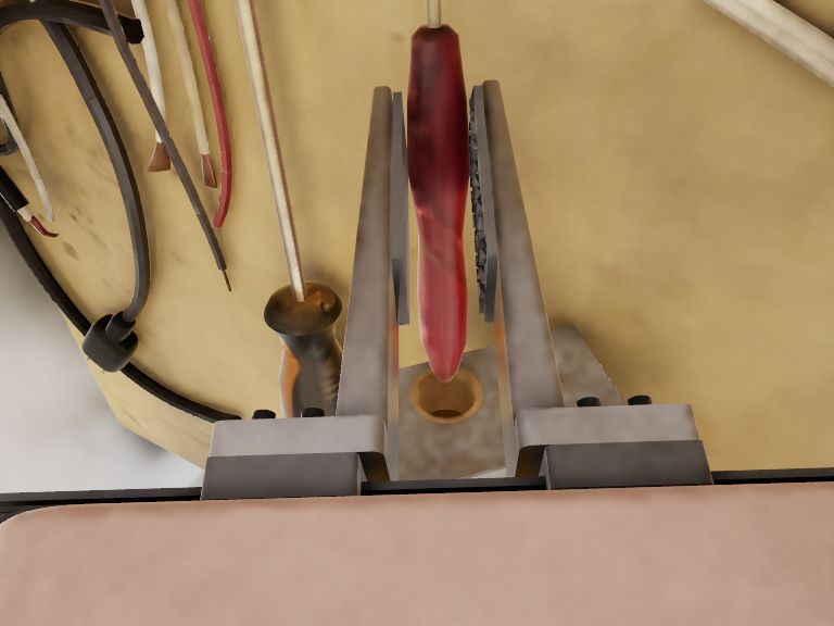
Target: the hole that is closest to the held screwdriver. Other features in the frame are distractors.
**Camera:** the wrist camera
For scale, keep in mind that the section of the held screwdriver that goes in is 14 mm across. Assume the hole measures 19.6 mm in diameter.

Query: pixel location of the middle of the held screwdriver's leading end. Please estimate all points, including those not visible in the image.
(445, 378)

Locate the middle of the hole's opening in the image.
(446, 393)

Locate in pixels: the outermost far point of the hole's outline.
(445, 370)

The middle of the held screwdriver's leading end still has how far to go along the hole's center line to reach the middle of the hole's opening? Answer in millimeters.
4.7 mm

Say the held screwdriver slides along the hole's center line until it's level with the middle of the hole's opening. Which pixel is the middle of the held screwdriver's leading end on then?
(445, 388)

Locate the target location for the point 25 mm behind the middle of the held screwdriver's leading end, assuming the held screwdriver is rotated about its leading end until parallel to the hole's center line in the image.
(444, 322)

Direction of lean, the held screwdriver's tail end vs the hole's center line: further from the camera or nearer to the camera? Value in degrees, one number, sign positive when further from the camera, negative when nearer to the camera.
+3.7

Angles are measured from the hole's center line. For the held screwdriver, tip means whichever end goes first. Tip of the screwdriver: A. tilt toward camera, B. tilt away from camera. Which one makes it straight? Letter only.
B

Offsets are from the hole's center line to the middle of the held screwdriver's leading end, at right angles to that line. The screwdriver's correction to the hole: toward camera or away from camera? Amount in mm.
Toward camera, 2.2 mm.

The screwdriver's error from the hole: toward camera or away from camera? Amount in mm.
Away from camera, 2.2 mm.

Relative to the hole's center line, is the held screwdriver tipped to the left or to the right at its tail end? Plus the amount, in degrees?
1.1° left

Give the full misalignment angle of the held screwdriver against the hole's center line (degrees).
3.8
